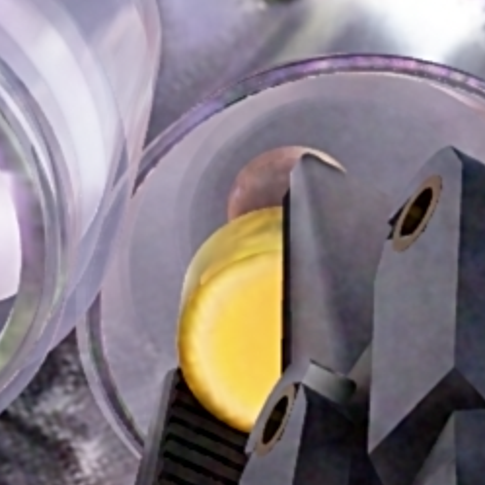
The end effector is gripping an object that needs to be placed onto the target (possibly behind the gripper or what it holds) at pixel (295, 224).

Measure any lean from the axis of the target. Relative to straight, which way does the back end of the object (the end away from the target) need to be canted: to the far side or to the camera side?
Camera side
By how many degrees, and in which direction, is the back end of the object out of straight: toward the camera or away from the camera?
3°, away from the camera
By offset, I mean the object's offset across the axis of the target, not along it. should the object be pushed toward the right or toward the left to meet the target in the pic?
toward the right
